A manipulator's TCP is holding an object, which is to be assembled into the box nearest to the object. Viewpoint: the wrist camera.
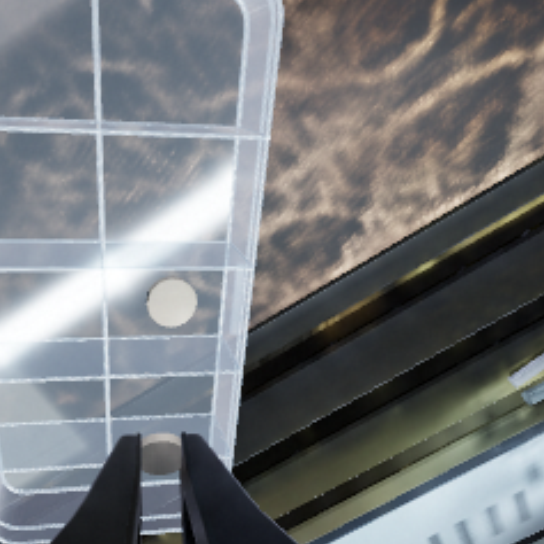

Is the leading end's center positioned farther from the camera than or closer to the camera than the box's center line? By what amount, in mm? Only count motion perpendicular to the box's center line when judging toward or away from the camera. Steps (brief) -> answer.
Leading end at (160, 446), box at (173, 419)
Gap along the axis ≈ 6.2 mm
Pushed straight in, it lands at (157, 430)
Its miss has a component of 6.9 px farther from the camera
Scale that way ≈ 3.38 px/mm
Offset = 6.9 / 3.38 = 2.0 mm
Final answer: 2.0 mm farther

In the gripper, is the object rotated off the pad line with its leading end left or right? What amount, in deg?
1 degree left
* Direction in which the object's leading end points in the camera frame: [-0.08, -0.67, 0.73]
